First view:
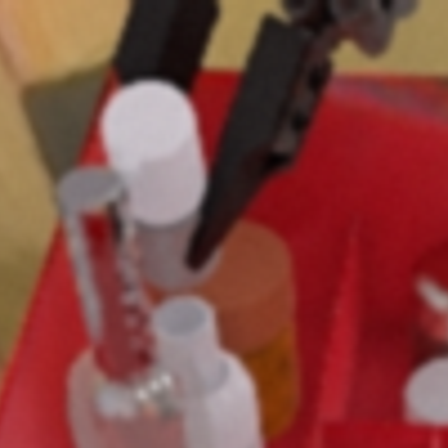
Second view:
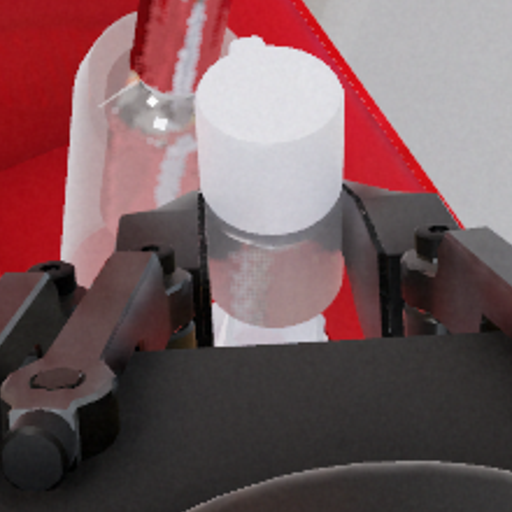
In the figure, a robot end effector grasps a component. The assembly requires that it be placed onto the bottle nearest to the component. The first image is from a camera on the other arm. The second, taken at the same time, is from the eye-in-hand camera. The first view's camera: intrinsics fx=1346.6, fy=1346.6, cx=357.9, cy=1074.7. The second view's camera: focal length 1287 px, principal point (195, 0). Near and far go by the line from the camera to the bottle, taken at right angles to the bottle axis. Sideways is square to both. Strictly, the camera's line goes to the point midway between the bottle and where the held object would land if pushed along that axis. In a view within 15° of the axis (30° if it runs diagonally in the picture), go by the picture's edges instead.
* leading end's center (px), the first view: (177, 254)
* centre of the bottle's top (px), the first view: (180, 317)
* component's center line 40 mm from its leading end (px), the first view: (150, 135)
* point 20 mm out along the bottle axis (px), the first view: (169, 252)
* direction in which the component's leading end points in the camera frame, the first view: [0.04, 0.16, 0.99]
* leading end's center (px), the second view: (273, 274)
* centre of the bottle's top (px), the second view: (275, 328)
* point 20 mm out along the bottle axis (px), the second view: (293, 282)
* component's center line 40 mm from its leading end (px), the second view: (269, 112)
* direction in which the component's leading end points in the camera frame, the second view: [0.05, 0.78, 0.62]
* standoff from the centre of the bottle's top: 21.2 mm
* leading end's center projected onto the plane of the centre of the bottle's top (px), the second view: (255, 323)
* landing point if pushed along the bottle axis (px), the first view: (189, 323)
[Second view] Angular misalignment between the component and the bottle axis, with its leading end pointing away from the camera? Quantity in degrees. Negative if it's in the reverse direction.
-9
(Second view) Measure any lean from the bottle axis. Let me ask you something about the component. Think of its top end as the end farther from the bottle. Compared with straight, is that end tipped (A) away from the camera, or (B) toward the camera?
A
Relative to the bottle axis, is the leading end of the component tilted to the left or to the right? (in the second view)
right
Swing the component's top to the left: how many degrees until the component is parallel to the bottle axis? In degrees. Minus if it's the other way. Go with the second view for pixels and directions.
-14
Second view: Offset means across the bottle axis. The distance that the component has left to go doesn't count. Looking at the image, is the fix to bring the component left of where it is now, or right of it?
The fix is to bring it right.
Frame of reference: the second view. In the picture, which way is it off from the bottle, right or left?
left
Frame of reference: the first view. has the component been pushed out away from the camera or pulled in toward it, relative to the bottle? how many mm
pulled in toward the camera, 3.3 mm
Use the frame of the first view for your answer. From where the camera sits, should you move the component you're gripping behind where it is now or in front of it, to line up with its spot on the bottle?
Behind
